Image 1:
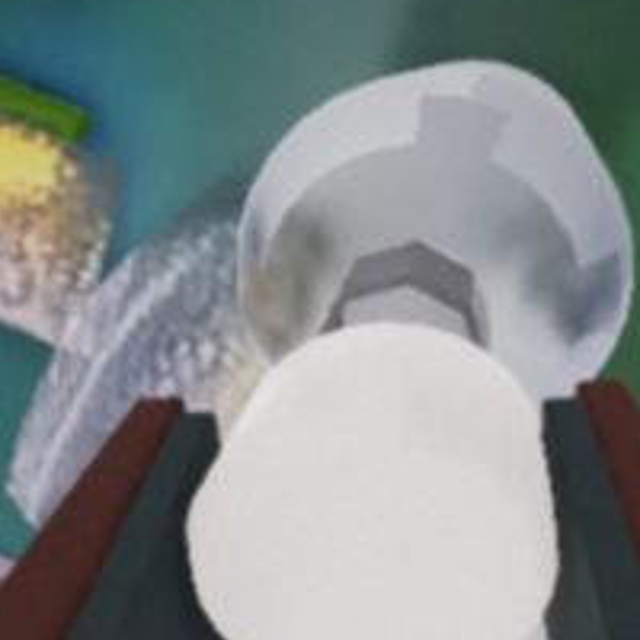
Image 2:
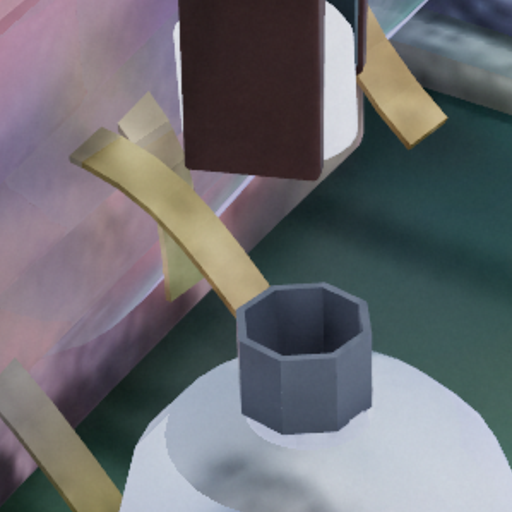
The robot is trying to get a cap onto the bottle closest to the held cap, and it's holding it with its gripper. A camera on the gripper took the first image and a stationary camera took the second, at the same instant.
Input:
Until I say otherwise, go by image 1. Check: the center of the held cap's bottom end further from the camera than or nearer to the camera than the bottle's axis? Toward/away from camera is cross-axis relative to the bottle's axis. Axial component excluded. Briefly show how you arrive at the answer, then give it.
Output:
Image 1: leading end at [390, 463], bottle at [401, 359]
Image 2: leading end at [269, 126], bottle at [303, 320]
Let g be the gap along the axis, d the offset away from image 1's camera, and s the offset to the right in image 1
s ≈ 1.1 mm
In image 1 it looks 9.5 mm out along the axis: 0.41 g + 0.91 d - 0.01 s = 9.5
In image 2 it looks 30.9 mm out along the axis: 0.82 g - 0.24 d + 0.52 s = 30.9
Solving: g = 35.4 mm, d = -5.5 mm
Final answer: Nearer
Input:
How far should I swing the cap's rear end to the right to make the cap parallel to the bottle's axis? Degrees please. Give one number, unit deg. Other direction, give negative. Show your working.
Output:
Leading end at [390, 463]
10 mm back along its center line: [386, 528]
If it were straight, that would be at [377, 526]
The difference has a component of 8.5 px to the right
At about 12.36 px/mm, that's 8.5 / 12.36 = 0.7 mm
Its rear end leans asin(0.7 / 10) = 4° that way, so its leading end points to the left
Final answer: -4
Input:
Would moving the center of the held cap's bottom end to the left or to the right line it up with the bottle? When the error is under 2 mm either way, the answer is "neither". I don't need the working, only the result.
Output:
neither
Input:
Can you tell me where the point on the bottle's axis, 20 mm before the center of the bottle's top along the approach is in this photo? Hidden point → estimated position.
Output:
[385, 433]
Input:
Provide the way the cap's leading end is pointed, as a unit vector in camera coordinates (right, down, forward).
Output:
[0.04, -0.37, 0.93]
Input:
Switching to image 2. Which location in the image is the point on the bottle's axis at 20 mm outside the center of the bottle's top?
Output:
[300, 218]
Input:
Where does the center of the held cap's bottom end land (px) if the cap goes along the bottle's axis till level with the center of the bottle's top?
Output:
[275, 309]
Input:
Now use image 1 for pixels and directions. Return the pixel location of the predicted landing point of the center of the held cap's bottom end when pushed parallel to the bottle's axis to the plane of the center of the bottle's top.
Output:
[418, 322]
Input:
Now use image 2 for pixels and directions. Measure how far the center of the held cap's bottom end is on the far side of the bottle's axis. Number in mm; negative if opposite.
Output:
+3.4
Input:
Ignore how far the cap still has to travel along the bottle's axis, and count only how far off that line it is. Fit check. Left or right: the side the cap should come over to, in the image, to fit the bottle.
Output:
Right
